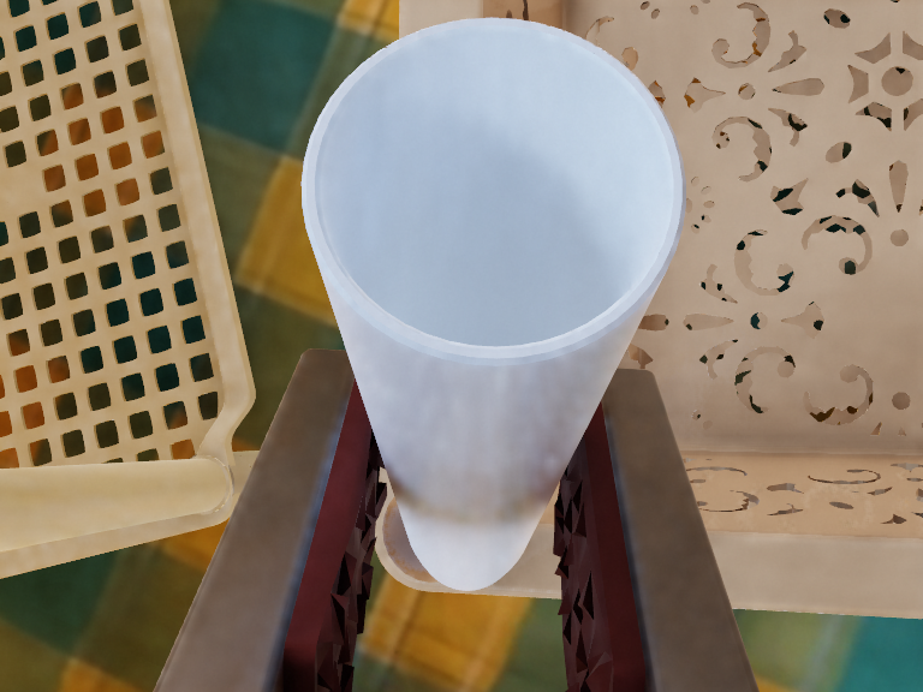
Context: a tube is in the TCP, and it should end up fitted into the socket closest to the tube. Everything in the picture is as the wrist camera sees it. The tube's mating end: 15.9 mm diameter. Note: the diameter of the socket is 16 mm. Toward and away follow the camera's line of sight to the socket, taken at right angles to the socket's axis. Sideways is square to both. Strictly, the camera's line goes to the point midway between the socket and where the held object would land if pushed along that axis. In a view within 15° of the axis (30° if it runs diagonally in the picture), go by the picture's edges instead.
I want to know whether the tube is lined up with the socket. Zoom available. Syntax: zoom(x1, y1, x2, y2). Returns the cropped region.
zoom(180, 272, 600, 692)
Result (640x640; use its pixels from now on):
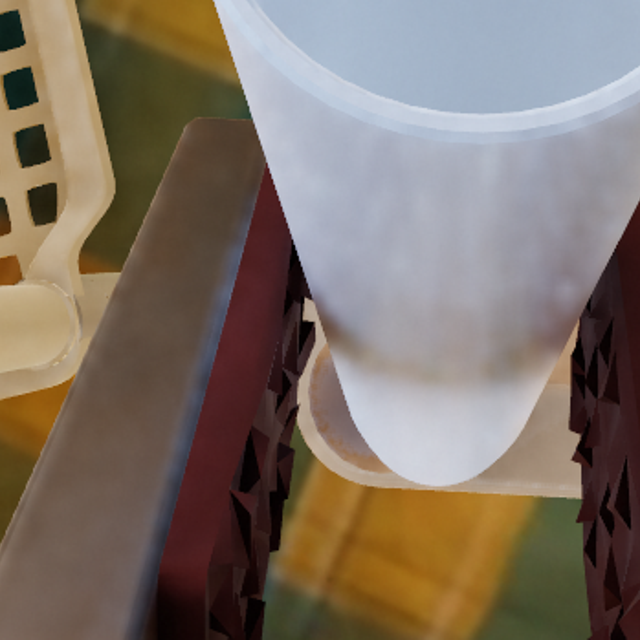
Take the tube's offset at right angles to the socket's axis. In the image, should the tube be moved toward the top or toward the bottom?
Top
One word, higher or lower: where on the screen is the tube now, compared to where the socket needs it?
lower
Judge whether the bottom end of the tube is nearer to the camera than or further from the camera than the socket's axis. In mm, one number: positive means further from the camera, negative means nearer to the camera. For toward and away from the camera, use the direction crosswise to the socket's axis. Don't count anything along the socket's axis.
-7
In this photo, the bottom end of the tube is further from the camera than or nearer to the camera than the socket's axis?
nearer
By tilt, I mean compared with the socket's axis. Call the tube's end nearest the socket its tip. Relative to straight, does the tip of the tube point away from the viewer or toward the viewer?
away
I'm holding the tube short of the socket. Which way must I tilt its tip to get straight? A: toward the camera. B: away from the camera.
A
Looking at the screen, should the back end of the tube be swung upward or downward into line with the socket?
downward
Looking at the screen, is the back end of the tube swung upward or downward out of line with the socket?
upward
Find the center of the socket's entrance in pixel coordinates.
(382, 394)
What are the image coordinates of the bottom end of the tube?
(438, 409)
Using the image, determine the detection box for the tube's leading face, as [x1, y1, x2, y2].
[362, 334, 513, 486]
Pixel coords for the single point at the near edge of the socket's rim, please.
(452, 366)
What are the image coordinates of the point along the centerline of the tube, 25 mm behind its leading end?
(441, 368)
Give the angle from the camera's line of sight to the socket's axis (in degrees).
18 degrees
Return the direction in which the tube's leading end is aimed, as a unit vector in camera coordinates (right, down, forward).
[-0.01, 0.31, 0.95]
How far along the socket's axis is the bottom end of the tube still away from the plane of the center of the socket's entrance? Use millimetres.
7 mm
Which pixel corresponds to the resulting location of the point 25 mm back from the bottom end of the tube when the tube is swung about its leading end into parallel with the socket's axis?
(363, 441)
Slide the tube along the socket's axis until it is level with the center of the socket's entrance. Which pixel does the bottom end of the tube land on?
(456, 401)
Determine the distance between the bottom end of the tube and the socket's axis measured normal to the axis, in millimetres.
8 mm
